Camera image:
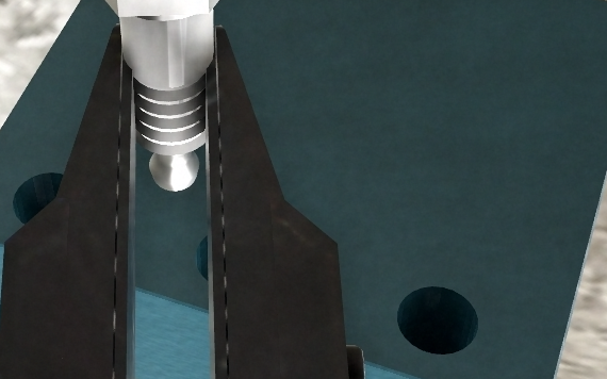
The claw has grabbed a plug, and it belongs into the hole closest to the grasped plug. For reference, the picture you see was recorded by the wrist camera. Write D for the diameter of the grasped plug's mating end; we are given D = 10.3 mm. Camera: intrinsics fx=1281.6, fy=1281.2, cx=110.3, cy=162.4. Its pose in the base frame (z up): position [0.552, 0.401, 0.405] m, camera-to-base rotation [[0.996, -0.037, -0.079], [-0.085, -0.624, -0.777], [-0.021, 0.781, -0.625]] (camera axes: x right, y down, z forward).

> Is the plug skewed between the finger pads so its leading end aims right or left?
Right

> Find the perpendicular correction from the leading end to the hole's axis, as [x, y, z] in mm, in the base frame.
[7.4, 0.0, -5.6]

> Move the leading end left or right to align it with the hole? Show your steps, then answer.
Leading end at (174, 173), hole at (233, 257)
Gap along the axis ≈ 27.4 mm
Pushed straight in, it lands at (183, 290)
Its miss has a component of 51.0 px left
Scale that way ≈ 6.87 px/mm
Offset = 51.0 / 6.87 = 7.4 mm
Final answer: Right

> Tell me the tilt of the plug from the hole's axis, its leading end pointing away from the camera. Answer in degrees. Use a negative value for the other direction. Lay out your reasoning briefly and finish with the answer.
If it were straight, the plug would be seen about 38° from end-on
It's seen about 39° from end-on
Its rear end leans 39 - 38 = 1° away from the camera, so its leading end points toward the camera
Final answer: -1

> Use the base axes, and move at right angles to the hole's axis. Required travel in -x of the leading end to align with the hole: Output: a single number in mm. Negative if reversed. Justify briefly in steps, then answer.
Move right ≈ 7.4 mm, along [1.00, 0.00, -0.01]
Move away from the camera ≈ 5.5 mm, along [-0.01, 0.00, -1.00]
x: 7.4 × 1.0 + 5.5 × -0.01 = 7.3 mm
Final answer: -7.3

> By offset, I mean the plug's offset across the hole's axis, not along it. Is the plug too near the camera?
Yes

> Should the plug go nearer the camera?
No

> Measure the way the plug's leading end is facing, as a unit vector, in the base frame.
[-0.01, -1.00, 0.01]
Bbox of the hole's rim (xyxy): [195, 226, 271, 289]
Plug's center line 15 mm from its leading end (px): (170, 95)
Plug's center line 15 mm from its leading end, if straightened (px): (168, 96)
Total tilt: 1°
